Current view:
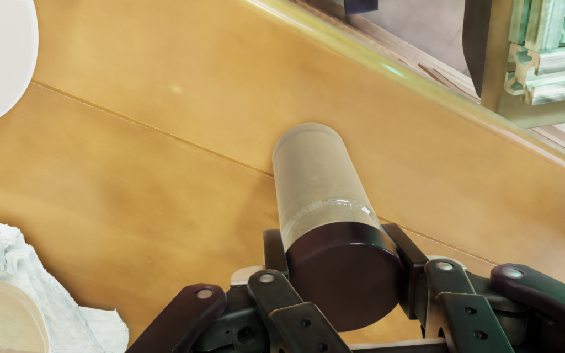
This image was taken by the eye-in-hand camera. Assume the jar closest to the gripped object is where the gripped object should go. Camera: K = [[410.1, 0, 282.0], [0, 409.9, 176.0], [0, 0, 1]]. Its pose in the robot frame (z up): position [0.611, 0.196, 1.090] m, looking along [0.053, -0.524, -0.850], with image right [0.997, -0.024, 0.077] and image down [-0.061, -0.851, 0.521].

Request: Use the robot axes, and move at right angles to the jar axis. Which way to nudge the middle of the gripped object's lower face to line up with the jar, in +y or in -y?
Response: -y
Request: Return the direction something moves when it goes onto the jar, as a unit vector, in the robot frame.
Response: [0.00, 0.00, -1.00]
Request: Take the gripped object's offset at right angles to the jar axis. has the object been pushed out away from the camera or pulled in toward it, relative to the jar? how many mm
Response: pulled in toward the camera, 2.7 mm
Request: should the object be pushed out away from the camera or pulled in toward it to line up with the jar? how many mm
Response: pushed out away from the camera, 2.7 mm
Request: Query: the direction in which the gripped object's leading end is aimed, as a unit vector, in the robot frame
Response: [0.00, -0.01, -1.00]
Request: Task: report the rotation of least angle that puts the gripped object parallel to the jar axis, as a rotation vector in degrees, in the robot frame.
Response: [0, 0, 0]
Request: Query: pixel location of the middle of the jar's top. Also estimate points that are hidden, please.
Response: (336, 259)
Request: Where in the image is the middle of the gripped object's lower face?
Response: (338, 267)
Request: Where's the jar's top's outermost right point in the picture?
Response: (384, 247)
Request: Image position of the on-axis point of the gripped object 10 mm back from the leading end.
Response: (344, 287)
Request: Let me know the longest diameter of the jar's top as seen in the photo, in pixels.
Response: 99 px
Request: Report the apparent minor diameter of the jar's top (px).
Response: 71 px
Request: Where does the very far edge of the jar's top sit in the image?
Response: (345, 292)
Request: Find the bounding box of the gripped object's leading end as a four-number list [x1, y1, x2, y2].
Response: [279, 220, 396, 308]
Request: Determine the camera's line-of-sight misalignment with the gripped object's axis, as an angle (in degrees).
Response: 45 degrees
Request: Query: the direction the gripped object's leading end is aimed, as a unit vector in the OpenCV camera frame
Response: [-0.08, -0.52, 0.85]
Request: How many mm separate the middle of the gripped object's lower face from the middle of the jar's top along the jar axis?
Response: 7.3 mm
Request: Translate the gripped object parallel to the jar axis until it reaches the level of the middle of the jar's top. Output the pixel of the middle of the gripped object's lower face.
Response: (334, 254)
